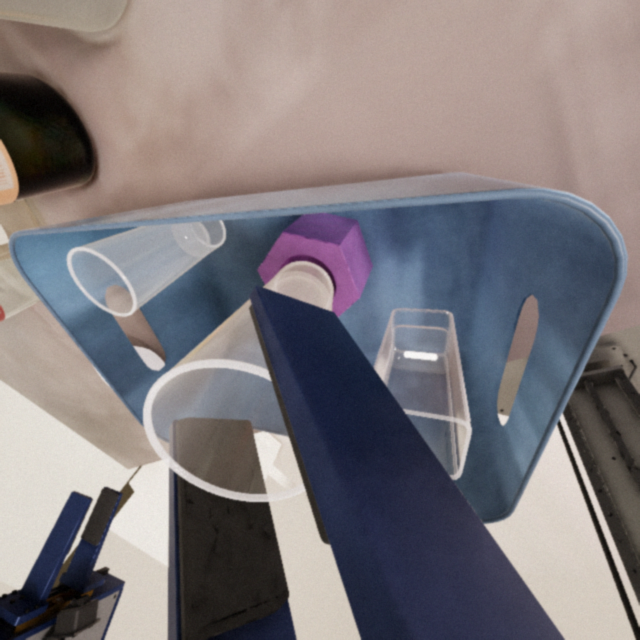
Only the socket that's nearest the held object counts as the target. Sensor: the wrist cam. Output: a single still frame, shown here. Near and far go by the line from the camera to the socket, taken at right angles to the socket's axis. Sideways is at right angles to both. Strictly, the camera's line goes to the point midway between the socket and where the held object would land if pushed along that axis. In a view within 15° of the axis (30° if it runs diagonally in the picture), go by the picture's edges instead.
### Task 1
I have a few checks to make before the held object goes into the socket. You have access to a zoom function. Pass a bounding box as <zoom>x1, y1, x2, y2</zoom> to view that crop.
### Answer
<zoom>100, 150, 440, 490</zoom>
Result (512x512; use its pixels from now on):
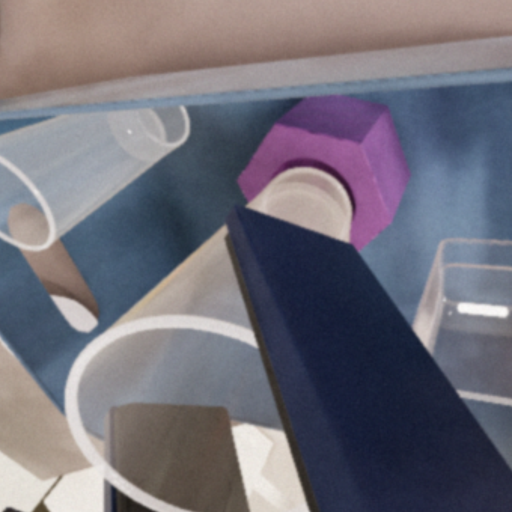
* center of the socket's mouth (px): (310, 201)
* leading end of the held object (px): (306, 211)
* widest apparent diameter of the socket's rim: 93 px
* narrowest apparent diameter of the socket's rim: 75 px
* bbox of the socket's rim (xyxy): [268, 157, 355, 240]
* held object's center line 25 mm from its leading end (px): (294, 238)
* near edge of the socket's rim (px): (334, 168)
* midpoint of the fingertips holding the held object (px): (225, 338)
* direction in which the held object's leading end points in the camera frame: [0.11, -0.43, 0.89]
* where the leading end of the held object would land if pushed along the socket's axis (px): (312, 202)
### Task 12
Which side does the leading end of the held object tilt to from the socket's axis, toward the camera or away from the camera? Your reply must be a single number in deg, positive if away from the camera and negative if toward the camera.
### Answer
16
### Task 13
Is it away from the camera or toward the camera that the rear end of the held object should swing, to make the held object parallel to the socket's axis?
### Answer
away
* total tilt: 16°
